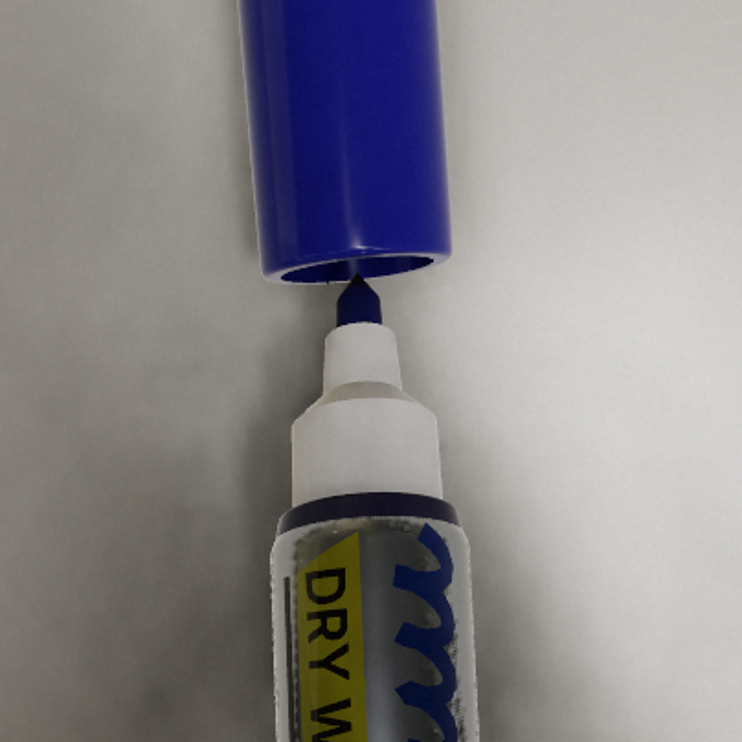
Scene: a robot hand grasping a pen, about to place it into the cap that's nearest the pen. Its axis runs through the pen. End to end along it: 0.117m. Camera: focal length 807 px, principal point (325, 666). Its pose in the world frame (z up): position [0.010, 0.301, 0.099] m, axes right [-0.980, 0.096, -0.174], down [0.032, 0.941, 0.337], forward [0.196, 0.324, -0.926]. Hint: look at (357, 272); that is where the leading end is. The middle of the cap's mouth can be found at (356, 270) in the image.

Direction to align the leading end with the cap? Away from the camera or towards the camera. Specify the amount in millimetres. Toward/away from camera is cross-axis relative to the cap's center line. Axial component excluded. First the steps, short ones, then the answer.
Leading end at (357, 272), cap at (356, 270)
Gap along the axis ≈ 0.2 mm
Pushed straight in, it lands at (357, 270)
Its miss has a component of 0.3 px away from the camera
Scale that way ≈ 1.33 px/mm
Offset = 0.3 / 1.33 = 0.2 mm
=> Towards, 0.2 mm
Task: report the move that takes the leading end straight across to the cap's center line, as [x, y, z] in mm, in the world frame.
[0.0, 0.0, 0.2]
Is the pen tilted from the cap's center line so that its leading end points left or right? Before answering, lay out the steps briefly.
Leading end at (357, 272)
30 mm back along its center line: (369, 566)
If it were straight, that would be at (379, 564)
The difference has a component of 8.9 px left
At about 9.5 px/mm, that's 8.9 / 9.5 = 0.9 mm
Its back end leans asin(0.9 / 30) = 2° that way, so its leading end points right
=> Right
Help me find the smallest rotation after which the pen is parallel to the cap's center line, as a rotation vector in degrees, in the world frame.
[-23, 0, -1]
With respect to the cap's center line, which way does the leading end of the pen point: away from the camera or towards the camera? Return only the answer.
Away
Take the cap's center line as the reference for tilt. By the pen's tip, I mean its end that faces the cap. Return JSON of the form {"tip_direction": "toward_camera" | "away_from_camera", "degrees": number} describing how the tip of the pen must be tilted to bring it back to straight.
{"tip_direction": "toward_camera", "degrees": 23}
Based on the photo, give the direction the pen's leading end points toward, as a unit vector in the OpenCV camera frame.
[-0.04, -1.00, 0.07]
